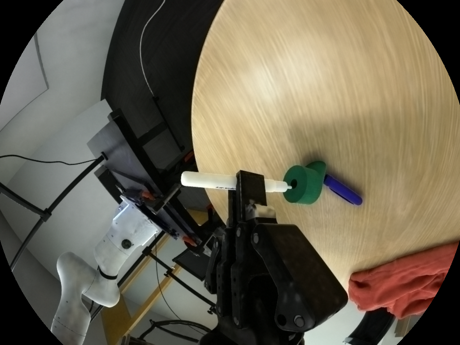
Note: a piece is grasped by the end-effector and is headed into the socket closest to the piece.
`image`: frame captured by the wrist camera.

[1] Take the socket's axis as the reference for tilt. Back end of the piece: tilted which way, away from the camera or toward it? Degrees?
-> Toward the camera, 7°

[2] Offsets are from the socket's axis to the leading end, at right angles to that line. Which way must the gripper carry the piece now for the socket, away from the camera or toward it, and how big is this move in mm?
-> Away from the camera, 5.9 mm.

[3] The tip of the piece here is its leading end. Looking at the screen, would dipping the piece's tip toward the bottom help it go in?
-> Yes

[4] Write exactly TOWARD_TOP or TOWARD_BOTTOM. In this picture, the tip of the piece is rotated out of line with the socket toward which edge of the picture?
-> TOWARD_TOP

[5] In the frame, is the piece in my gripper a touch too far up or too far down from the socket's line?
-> down

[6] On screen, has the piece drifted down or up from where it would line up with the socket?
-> Down
